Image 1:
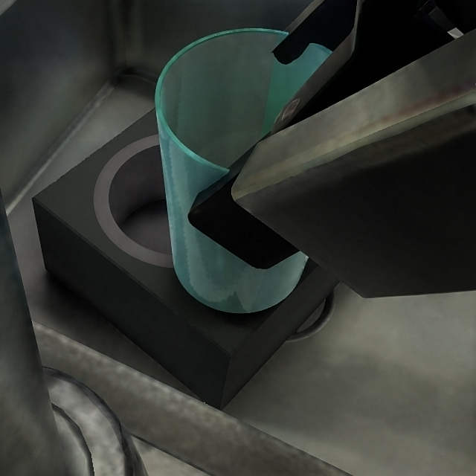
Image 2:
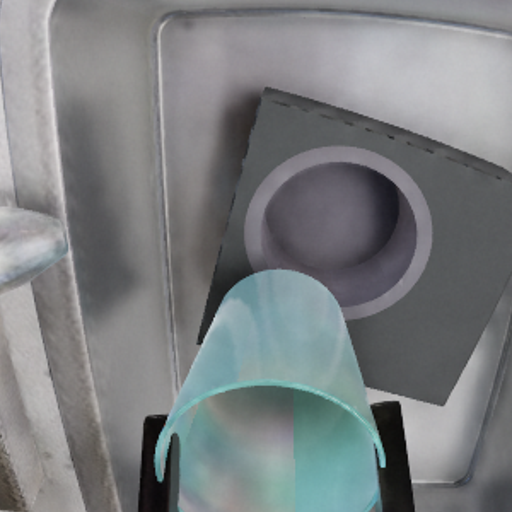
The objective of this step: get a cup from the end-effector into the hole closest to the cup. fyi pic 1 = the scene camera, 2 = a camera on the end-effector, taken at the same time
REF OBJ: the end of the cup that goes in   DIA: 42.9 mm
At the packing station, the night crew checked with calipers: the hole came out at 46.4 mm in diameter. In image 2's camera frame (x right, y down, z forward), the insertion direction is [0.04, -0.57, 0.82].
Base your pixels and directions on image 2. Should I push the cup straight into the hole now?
No. Shift the cup 20 mm right and 25 mm to the near side. Then slide it straight in.
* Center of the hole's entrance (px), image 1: [181, 195]
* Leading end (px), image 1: [238, 258]
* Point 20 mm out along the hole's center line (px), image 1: [184, 154]
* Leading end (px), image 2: [279, 326]
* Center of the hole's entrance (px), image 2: [339, 237]
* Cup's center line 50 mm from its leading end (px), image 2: [274, 427]
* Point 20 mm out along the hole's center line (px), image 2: [345, 263]
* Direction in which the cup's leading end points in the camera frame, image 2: [0.05, -0.55, 0.84]
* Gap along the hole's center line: 6 mm
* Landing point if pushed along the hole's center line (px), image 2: [280, 317]
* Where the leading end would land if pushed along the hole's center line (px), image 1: [236, 268]

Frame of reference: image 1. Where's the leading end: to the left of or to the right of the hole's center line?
Right
